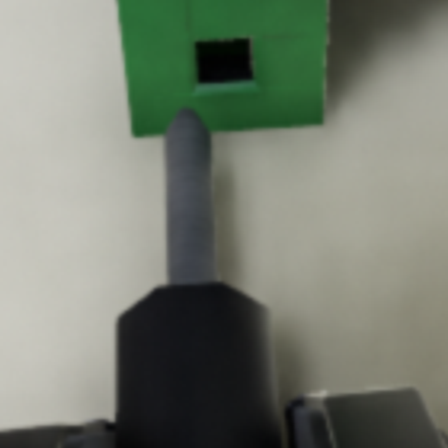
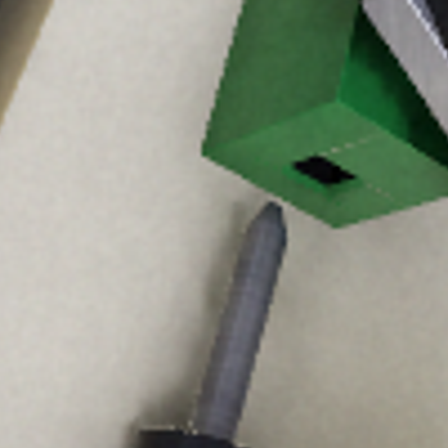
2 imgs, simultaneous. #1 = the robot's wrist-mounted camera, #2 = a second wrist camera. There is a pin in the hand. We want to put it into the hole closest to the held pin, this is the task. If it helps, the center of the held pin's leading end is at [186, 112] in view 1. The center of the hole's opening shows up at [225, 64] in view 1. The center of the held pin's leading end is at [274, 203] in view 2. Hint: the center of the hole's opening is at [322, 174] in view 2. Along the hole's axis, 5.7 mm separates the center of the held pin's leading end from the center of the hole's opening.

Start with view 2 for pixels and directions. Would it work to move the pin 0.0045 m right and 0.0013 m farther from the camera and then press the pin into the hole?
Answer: Yes. It's already straight, so go ahead.
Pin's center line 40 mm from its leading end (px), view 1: [198, 427]
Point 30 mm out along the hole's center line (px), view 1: [238, 273]
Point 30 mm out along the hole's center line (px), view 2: [261, 419]
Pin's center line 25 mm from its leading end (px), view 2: [218, 411]
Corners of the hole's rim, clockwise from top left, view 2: [285, 169], [319, 156], [359, 179], [325, 191]
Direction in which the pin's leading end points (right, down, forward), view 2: [0.25, -0.83, 0.49]
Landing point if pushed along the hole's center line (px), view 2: [285, 160]
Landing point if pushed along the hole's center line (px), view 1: [185, 77]
